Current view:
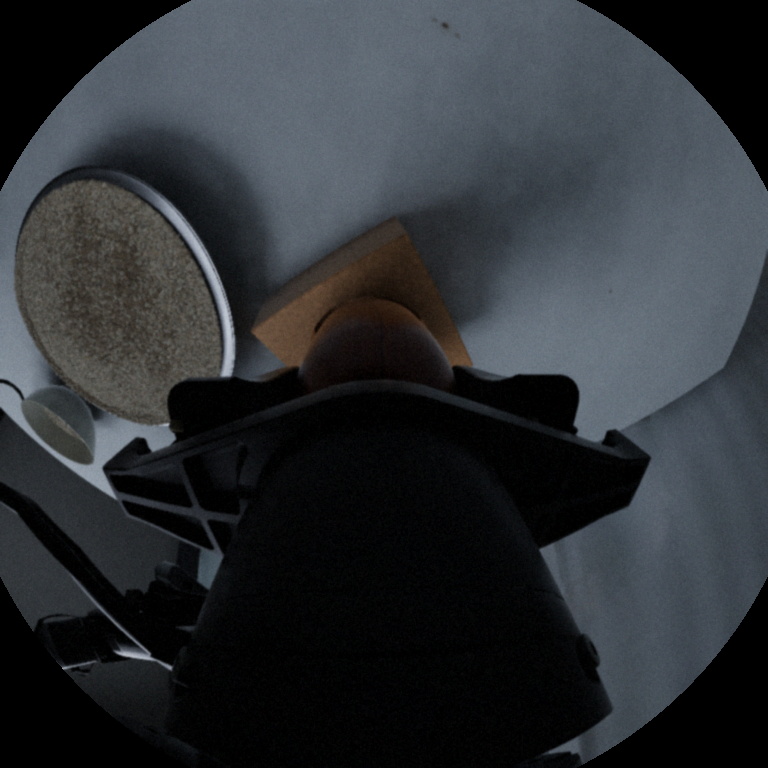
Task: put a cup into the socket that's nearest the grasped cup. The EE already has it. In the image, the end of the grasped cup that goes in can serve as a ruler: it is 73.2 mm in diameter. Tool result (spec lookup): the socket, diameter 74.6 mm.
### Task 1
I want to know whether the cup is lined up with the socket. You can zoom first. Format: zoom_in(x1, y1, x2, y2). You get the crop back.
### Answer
zoom_in(260, 230, 470, 440)
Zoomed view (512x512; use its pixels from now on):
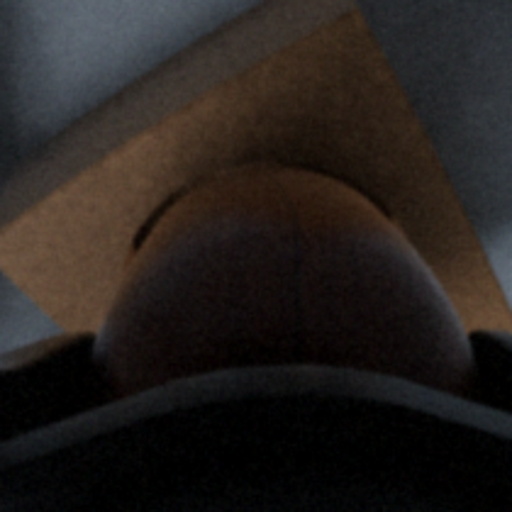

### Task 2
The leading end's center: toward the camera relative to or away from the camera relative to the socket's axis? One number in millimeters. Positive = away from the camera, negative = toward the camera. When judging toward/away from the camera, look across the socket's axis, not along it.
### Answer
-8.0

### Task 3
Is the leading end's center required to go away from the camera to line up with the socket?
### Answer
Yes

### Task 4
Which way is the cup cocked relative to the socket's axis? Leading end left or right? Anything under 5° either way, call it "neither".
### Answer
neither

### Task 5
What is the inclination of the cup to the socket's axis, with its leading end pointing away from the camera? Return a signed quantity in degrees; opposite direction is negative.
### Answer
4

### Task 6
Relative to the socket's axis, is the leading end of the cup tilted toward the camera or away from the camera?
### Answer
Away

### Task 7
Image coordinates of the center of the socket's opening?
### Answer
(269, 291)

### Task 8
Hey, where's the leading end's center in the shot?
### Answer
(271, 286)

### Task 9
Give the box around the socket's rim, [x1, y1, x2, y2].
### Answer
[122, 161, 412, 393]

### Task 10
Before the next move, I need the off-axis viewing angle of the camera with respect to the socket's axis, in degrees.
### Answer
38

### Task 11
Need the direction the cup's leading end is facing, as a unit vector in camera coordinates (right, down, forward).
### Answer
[-0.08, -0.64, 0.76]

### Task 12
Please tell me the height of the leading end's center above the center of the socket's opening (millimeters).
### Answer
8.4

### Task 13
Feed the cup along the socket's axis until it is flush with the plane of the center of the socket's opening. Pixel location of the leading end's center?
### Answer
(268, 266)
